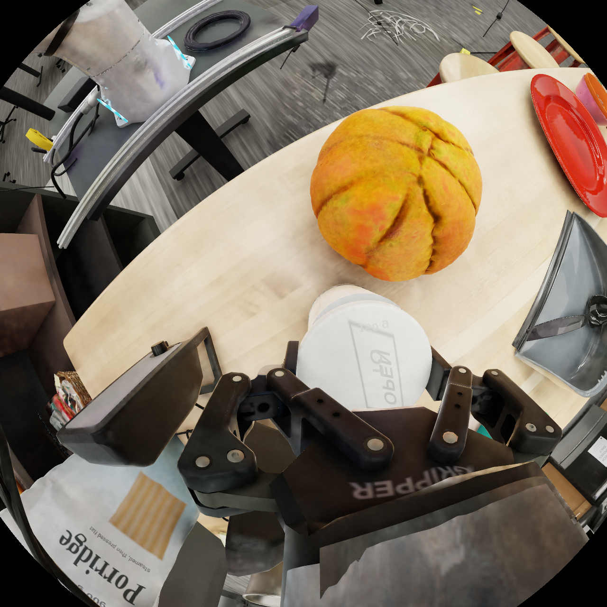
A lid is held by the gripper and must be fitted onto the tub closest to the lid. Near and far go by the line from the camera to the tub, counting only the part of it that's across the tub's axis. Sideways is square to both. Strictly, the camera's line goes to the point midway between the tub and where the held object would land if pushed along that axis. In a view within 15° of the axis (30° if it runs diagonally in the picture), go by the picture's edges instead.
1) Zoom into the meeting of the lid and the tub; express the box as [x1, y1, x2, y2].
[260, 270, 470, 480]
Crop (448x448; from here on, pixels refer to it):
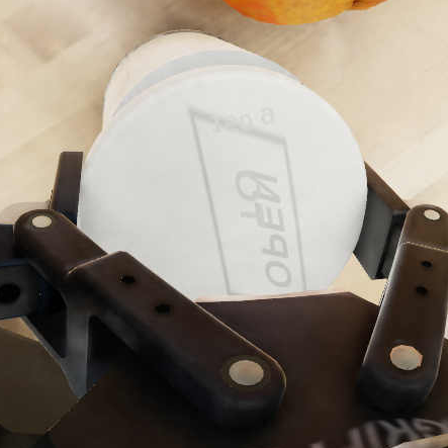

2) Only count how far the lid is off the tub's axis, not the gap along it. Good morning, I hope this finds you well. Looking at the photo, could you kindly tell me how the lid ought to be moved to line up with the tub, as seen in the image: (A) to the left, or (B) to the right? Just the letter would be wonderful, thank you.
B

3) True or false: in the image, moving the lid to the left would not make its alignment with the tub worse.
False

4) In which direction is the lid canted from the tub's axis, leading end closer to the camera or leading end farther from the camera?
closer

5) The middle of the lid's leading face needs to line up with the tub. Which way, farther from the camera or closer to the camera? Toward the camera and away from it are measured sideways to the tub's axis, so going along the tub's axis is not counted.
closer

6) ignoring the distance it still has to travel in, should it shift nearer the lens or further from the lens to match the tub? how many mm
nearer the lens, 2.9 mm

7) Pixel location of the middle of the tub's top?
[219, 169]

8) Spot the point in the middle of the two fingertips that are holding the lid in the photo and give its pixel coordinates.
[208, 168]

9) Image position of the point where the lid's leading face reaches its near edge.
[155, 83]

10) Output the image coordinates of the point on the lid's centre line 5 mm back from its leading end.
[226, 216]

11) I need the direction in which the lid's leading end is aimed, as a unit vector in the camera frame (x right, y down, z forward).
[0.03, -0.17, 0.98]

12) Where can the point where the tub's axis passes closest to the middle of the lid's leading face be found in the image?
[232, 192]

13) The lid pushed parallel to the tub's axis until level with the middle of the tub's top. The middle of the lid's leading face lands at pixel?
[211, 184]

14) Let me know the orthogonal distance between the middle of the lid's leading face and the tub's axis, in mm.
5.1 mm
